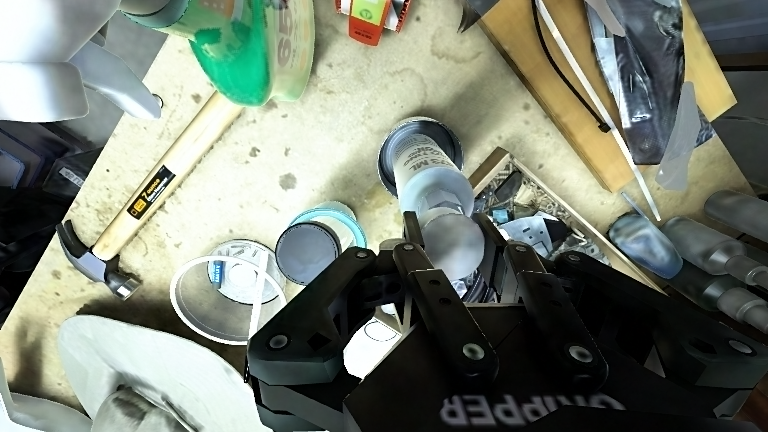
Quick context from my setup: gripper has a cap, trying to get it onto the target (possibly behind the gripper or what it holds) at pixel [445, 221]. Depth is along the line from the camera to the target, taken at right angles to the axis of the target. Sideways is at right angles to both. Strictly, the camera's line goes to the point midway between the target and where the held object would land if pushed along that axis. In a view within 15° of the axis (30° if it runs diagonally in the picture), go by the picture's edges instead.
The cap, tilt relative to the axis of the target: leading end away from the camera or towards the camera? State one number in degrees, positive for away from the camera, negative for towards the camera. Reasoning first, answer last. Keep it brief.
Leading end at (440, 236)
20 mm back along its center line: (448, 245)
If it were straight, that would be at (448, 255)
The difference has a component of 8.4 px towards the camera
At about 1.78 px/mm, that's 8.4 / 1.78 = 4.7 mm
Its rear end leans asin(4.7 / 20) = 14° that way, so its leading end points away from the camera
Answer: 14
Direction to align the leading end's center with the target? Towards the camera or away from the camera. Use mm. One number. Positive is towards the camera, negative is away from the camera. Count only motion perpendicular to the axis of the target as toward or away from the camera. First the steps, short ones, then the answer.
Leading end at (440, 236), target at (445, 221)
Gap along the axis ≈ 21.4 mm
Pushed straight on, it lands at (434, 220)
Its miss has a component of 5.1 px towards the camera
Scale that way ≈ 1.48 px/mm
Offset = 5.1 / 1.48 = 3.4 mm
Answer: -3.4
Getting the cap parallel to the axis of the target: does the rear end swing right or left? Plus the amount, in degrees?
left, 7 degrees
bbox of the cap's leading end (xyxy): [411, 206, 470, 265]
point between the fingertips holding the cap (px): (441, 228)
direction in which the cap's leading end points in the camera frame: [-0.02, -0.14, 0.99]
